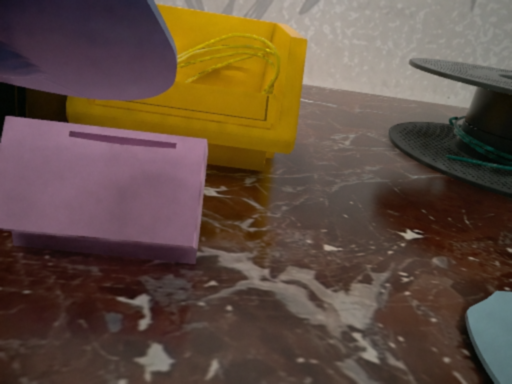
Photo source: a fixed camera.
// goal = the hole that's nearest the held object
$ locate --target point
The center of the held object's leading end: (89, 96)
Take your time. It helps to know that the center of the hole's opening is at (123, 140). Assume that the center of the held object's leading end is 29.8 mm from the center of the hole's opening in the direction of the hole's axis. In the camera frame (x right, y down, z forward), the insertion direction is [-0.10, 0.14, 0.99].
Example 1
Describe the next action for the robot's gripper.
Tilt the held object's back end 2 degrees right and 12 degrees up in the image, pivoting on its leading end. Shift the held object 2.6 mm right and 4.3 mm down in the image. Then slide it straight in.
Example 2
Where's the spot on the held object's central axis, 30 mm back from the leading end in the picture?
(37, 72)
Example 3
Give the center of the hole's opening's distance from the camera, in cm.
14.9 cm
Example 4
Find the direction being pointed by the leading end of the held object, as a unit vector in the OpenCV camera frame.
[-0.06, -0.07, 1.00]
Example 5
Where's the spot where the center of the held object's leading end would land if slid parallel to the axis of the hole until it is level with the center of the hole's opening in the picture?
(115, 128)
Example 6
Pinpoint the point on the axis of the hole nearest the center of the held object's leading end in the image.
(98, 112)
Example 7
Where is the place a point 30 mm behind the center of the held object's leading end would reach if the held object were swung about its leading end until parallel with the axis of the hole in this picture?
(44, 42)
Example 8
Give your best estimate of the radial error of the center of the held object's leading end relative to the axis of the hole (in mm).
5.0 mm
